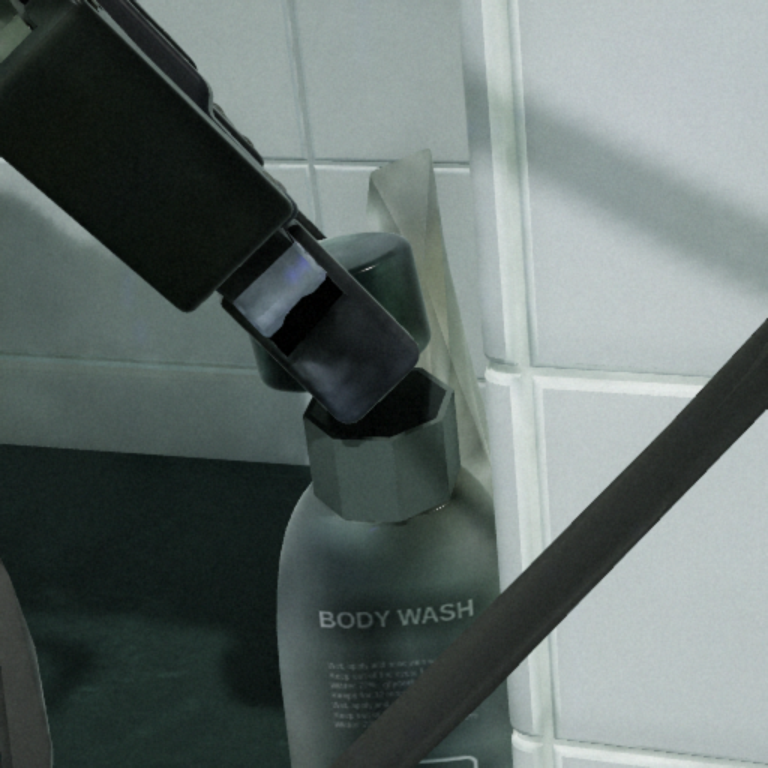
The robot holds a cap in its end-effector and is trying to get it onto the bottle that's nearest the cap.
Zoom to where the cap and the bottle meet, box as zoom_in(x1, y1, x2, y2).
zoom_in(200, 180, 580, 560)
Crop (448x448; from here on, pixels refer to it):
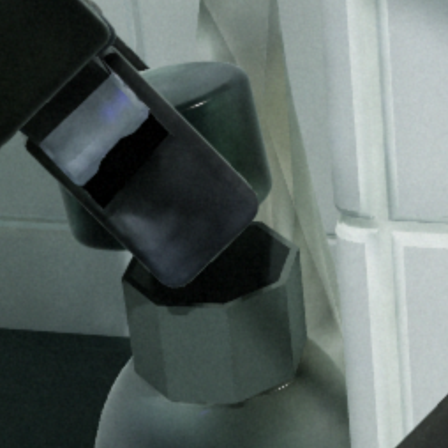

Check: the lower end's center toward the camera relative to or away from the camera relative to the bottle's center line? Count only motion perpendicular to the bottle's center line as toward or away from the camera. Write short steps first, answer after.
Lower end at (172, 216), bottle at (210, 261)
Gap along the axis ≈ 5.5 mm
Pushed straight on, it lands at (176, 243)
Its miss has a component of 21.8 px away from the camera
Scale that way ≈ 2.83 px/mm
Offset = 21.8 / 2.83 = 7.7 mm
Final answer: away

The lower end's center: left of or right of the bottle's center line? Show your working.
Lower end at (172, 216), bottle at (210, 261)
Gap along the axis ≈ 5.5 mm
Pushed straight on, it lands at (176, 243)
Its miss has a component of 31.7 px left
Scale that way ≈ 5.66 px/mm
Offset = 31.7 / 5.66 = 5.6 mm
Final answer: left

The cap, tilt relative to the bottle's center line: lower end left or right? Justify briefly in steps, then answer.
Lower end at (172, 216)
10 mm back along its center line: (160, 163)
If it were straight, that would be at (166, 166)
The difference has a component of 6.6 px left
At about 5.71 px/mm, that's 6.6 / 5.71 = 1.2 mm
Its upper end leans asin(1.2 / 10) = 7° that way, so its lower end points right
Final answer: right

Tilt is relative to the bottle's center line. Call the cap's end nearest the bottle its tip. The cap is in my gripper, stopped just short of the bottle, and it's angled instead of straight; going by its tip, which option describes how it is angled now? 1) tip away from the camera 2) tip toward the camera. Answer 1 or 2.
2

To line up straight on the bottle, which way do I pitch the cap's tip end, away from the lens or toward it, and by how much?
Away from the lens, 12°
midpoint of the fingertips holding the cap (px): (196, 215)
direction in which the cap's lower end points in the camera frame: [0.22, 0.92, 0.31]
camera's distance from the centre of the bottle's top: 36.4 cm
